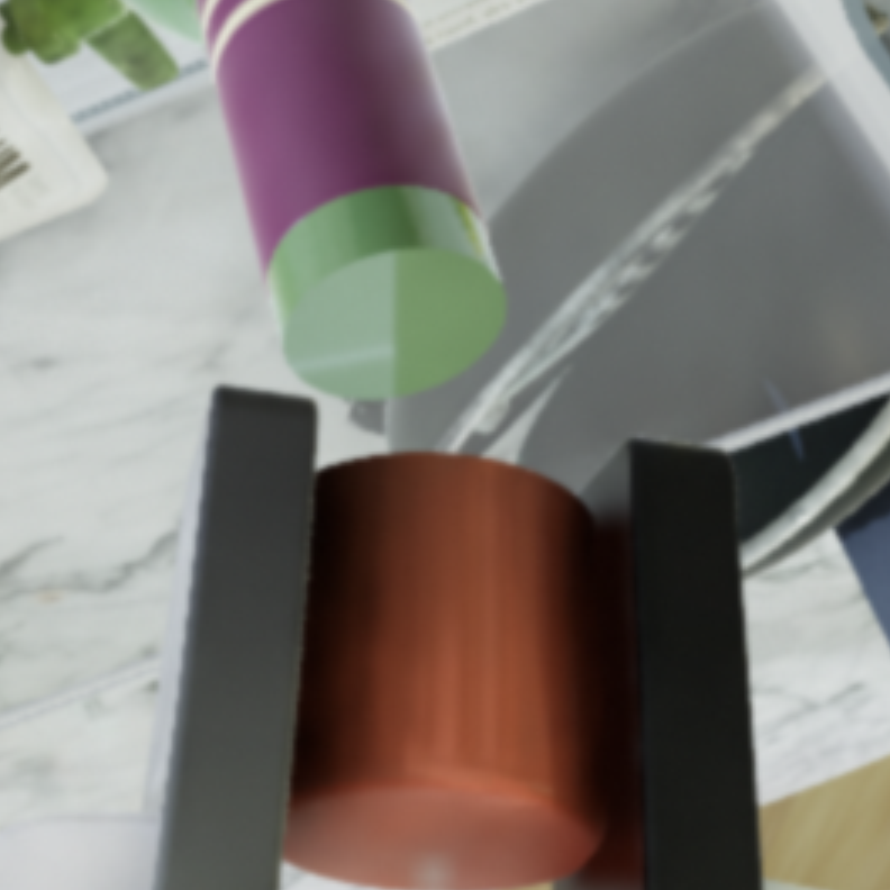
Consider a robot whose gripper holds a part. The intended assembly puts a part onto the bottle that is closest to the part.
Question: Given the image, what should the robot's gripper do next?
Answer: Tilt the part's tail end 15 deg right and 4 deg closer to the camera, pivoting on its leading end. Shift the part 2 mm right and 12 mm farther from the camera. Then push it straight on.
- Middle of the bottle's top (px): (395, 327)
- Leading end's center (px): (430, 529)
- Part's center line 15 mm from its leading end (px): (429, 737)
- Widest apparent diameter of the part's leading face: 330 px
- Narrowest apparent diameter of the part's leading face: 151 px
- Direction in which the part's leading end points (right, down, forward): [0.05, -0.76, 0.65]
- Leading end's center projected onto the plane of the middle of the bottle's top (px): (352, 249)
